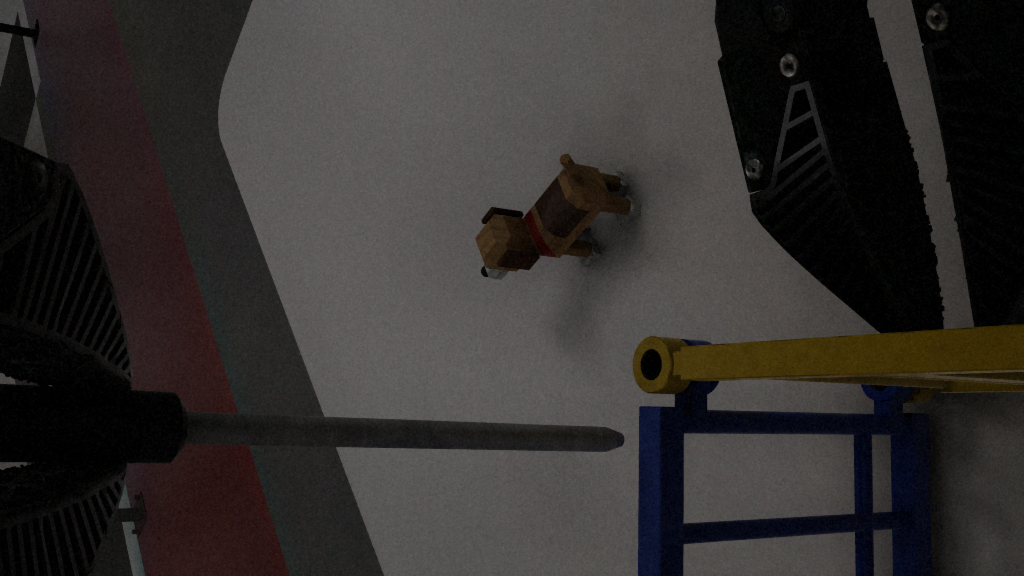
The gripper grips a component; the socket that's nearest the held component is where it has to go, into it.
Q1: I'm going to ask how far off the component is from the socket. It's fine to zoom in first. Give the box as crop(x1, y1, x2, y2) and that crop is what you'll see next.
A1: crop(500, 256, 820, 576)
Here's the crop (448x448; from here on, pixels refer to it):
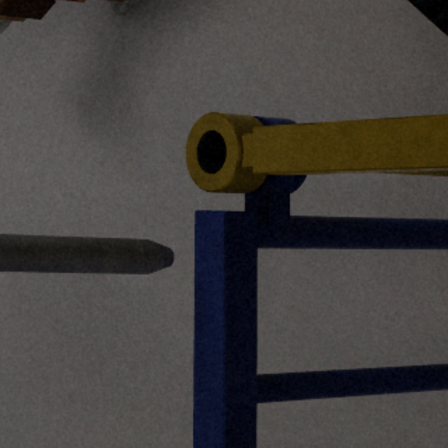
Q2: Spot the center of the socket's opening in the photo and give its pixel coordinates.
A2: (211, 152)
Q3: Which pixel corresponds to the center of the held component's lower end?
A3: (167, 257)
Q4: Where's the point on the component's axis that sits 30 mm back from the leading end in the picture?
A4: (30, 253)
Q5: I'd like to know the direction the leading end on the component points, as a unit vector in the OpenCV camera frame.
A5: [0.80, 0.10, 0.60]
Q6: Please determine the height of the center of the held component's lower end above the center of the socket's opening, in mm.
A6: 6.2 mm
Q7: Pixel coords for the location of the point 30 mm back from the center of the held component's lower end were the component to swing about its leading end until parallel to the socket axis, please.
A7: (27, 256)
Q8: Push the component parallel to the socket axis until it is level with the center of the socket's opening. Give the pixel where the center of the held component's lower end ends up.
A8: (194, 257)
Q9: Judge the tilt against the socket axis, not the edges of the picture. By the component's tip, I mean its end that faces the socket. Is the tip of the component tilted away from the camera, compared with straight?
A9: Yes
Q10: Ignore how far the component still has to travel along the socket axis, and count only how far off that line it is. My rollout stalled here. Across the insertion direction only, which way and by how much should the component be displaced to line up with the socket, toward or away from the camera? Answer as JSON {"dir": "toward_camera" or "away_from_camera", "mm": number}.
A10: {"dir": "toward_camera", "mm": 3.9}
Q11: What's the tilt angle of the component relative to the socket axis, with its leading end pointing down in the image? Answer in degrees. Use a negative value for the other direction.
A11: 1
